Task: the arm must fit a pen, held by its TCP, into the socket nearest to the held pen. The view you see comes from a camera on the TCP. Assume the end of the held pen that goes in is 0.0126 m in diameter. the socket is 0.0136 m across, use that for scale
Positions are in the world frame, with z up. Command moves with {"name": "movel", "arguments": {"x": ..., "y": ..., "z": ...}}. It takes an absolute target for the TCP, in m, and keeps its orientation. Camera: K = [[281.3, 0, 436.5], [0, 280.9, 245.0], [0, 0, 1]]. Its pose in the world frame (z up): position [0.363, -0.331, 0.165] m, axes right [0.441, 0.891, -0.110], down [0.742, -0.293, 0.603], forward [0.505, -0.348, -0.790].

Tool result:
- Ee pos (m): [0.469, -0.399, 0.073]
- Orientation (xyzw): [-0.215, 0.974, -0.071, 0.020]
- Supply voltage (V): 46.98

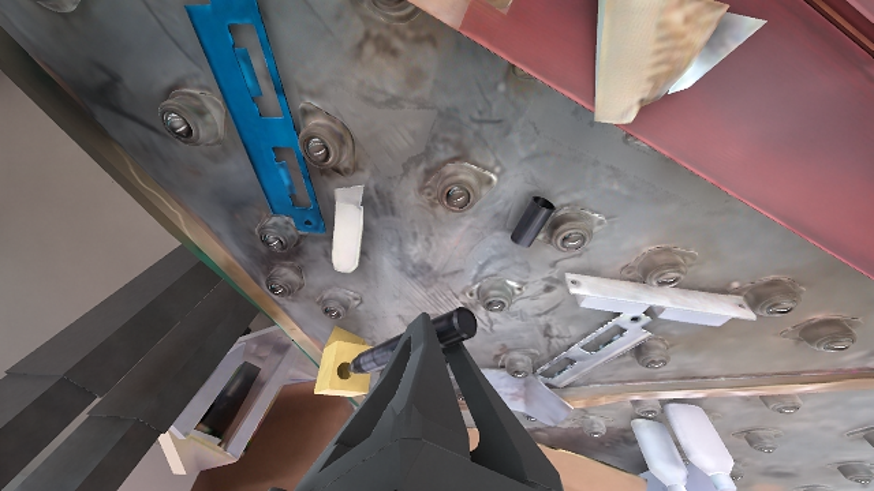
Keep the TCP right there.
{"name": "movel", "arguments": {"x": 0.469, "y": -0.399, "z": 0.073}}
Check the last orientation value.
[-0.215, 0.974, -0.071, 0.020]
